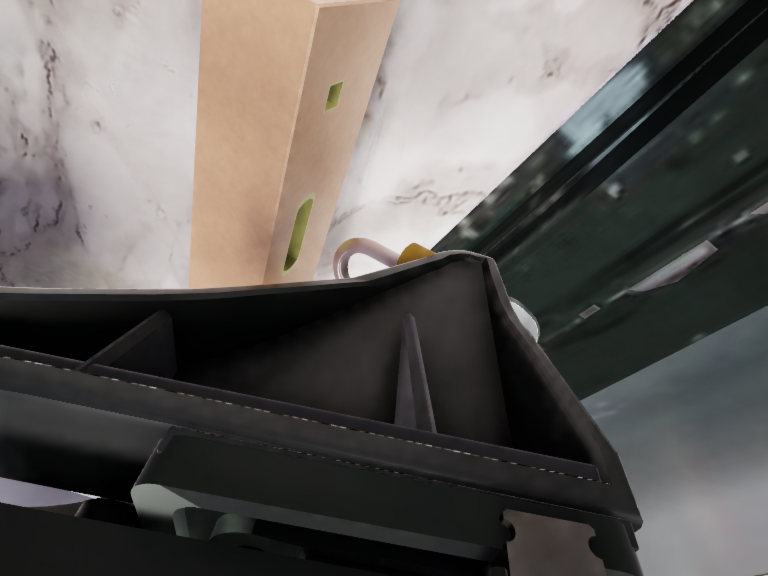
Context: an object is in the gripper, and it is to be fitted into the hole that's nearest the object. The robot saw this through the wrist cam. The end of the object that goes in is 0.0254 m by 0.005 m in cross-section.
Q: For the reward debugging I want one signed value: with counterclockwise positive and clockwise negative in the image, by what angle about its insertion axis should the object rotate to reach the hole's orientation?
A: 3°
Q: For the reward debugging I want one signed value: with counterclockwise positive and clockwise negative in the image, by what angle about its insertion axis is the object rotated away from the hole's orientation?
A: -3°
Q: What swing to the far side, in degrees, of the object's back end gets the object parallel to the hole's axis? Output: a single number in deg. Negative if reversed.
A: 14
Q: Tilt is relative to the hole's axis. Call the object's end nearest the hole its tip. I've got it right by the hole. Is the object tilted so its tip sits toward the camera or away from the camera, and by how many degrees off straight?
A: Tip away from the camera, 14°
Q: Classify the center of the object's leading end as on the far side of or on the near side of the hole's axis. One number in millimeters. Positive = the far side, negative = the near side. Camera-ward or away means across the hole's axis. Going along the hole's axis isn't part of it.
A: 0.0
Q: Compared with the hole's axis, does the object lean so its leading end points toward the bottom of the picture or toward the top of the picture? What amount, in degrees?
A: down, 1 deg
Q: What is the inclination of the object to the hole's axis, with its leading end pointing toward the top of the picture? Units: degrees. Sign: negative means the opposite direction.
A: -1
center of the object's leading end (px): (334, 257)
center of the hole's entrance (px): (297, 236)
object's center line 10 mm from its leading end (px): (358, 271)
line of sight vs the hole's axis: 71 deg
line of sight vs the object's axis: 63 deg
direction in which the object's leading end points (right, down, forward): [-0.82, -0.46, 0.33]
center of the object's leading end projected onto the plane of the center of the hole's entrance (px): (298, 236)
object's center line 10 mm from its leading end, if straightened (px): (360, 272)
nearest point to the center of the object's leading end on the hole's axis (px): (334, 258)
